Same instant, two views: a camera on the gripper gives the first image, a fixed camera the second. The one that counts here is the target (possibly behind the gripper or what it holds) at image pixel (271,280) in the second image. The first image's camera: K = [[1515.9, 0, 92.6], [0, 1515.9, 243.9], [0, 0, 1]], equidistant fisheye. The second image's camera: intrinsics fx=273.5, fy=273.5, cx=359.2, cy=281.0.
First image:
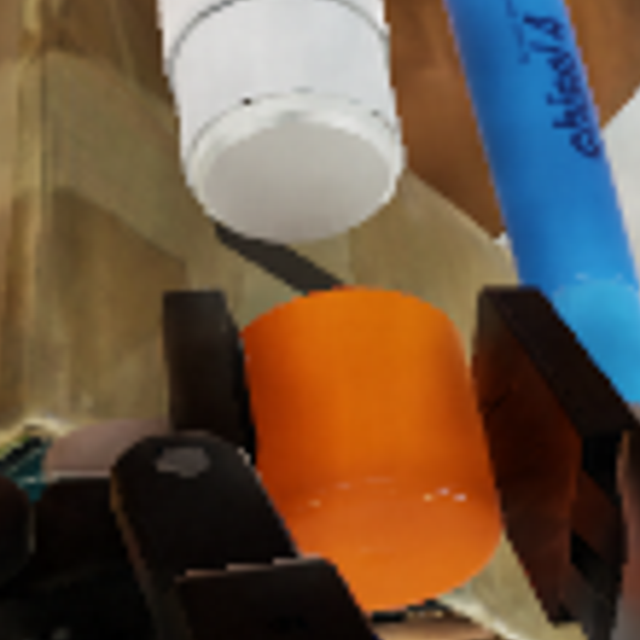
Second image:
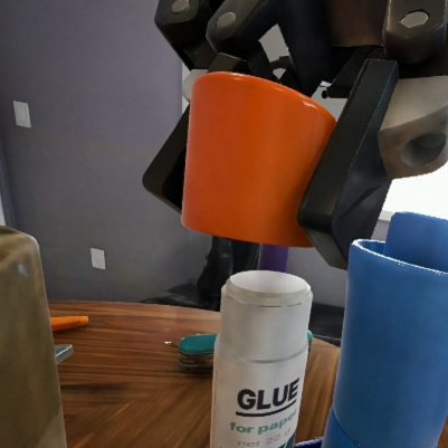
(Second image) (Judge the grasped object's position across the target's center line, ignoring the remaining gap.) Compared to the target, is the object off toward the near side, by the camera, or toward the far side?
Toward the near side, 14.1 mm.
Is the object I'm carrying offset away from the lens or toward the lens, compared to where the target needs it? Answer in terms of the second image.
It's offset toward the lens.
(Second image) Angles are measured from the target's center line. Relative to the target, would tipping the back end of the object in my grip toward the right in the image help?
No
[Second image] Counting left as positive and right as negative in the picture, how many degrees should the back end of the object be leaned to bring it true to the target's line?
2°
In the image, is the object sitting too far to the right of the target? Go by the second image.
No
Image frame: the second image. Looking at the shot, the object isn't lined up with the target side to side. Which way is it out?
Left
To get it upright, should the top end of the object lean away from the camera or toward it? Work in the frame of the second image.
toward
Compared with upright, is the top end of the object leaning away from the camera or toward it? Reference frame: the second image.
away
